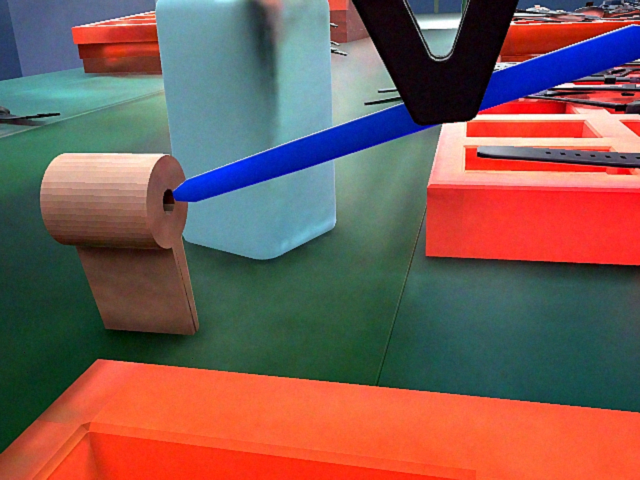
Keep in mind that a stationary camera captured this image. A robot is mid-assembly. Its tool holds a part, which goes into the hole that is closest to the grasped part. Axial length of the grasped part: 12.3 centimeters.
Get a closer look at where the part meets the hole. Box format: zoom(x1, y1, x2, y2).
zoom(120, 150, 260, 290)
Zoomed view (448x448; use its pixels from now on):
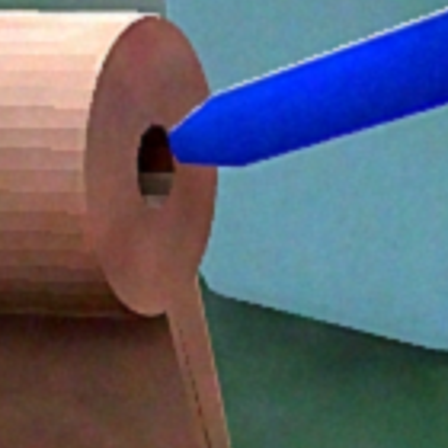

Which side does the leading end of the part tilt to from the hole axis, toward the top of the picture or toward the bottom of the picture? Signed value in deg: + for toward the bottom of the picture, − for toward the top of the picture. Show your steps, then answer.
Leading end at [178, 146]
20 mm back along its center line: [383, 78]
If it were straight, that would be at [398, 152]
The difference has a component of 73.1 px toward the top of the picture
At about 11.88 px/mm, that's 73.1 / 11.88 = 6.2 mm
Its tail end leans asin(6.2 / 20) = 18° that way, so its leading end points toward the bottom of the picture
Final answer: 18

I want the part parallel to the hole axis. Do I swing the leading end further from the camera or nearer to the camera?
nearer

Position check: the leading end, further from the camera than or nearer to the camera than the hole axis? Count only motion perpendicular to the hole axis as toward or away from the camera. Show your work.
Leading end at [178, 146], hole at [155, 166]
Gap along the axis ≈ 3.1 mm
Pushed straight in, it lands at [145, 146]
Its miss has a component of 10.8 px nearer to the camera
Scale that way ≈ 5.11 px/mm
Offset = 10.8 / 5.11 = 2.1 mm
Final answer: nearer
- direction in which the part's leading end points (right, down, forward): [-0.92, 0.27, 0.27]
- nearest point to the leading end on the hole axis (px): [188, 167]
